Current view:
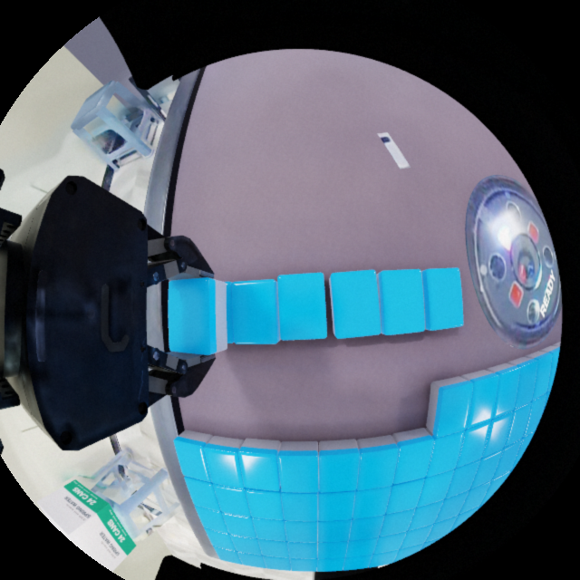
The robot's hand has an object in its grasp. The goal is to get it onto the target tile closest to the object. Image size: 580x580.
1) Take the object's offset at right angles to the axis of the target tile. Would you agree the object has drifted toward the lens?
Yes

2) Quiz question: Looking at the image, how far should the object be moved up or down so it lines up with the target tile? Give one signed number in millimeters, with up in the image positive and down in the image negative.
+2.1 mm

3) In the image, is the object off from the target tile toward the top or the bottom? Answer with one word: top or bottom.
bottom

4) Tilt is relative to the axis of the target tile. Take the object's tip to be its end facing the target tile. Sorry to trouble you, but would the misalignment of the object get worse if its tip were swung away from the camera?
No

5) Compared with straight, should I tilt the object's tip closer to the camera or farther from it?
Farther from the camera.

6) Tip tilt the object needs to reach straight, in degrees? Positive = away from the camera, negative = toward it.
+4°
